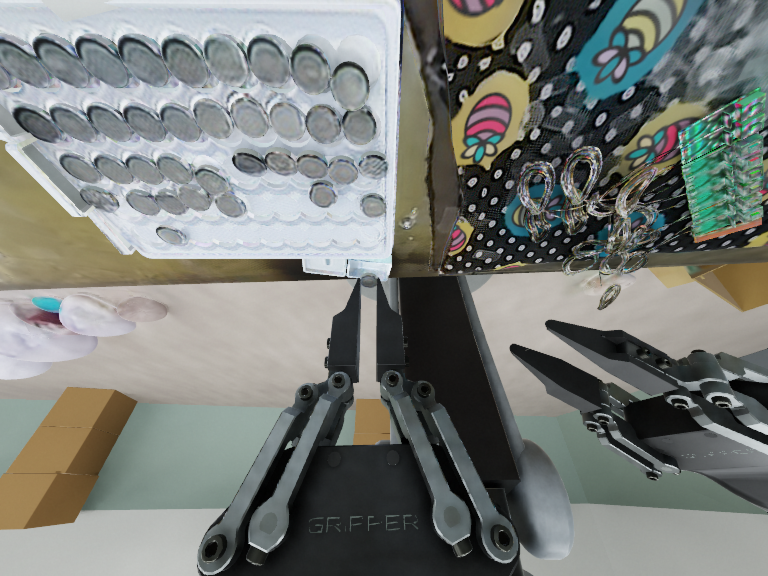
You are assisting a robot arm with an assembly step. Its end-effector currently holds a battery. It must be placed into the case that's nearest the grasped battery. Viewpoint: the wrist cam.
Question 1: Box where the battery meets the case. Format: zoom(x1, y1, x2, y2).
zoom(320, 220, 420, 320)
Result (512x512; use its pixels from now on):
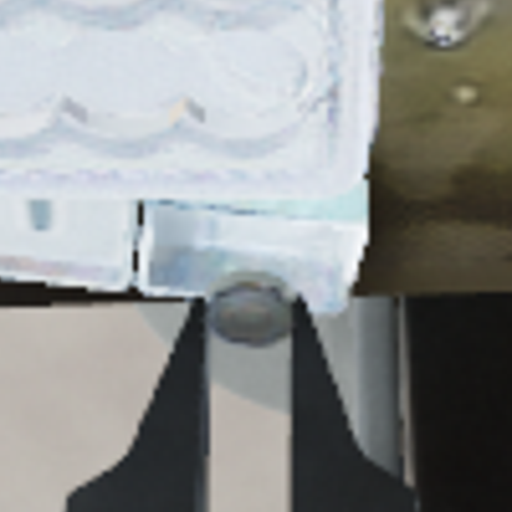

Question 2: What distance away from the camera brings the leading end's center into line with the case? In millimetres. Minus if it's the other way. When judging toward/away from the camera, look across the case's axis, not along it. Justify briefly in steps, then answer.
Leading end at (250, 298), case at (249, 259)
Gap along the axis ≈ 9.6 mm
Pushed straight in, it lands at (252, 238)
Its miss has a component of 21.2 px toward the camera
Scale that way ≈ 5.38 px/mm
Offset = 21.2 / 5.38 = 3.9 mm
=> +3.9
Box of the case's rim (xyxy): [145, 204, 358, 309]
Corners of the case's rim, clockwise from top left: (155, 204), (358, 230), (334, 309), (145, 287)
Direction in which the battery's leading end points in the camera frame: [-0.02, -0.76, 0.65]
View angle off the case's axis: 49°
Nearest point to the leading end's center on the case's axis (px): (246, 319)
